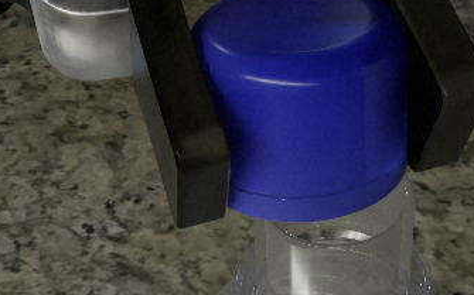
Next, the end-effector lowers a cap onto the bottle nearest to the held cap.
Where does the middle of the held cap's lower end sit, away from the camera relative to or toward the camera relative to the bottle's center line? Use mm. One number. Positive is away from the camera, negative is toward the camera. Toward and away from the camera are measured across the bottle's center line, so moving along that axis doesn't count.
-1.4

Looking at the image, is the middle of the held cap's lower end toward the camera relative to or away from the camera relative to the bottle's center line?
toward

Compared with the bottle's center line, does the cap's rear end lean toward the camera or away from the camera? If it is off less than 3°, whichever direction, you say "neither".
away

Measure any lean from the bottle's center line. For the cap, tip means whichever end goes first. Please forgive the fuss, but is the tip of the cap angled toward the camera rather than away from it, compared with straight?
Yes

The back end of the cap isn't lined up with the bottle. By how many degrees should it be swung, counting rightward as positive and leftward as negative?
+2°

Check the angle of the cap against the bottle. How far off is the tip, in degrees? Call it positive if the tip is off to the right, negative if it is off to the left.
+2°
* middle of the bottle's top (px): [333, 196]
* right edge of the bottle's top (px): [416, 196]
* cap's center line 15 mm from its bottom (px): [298, 72]
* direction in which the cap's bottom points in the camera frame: [0.06, 0.82, 0.56]
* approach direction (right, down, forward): [0.02, 0.78, 0.63]
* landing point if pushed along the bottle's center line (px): [303, 202]
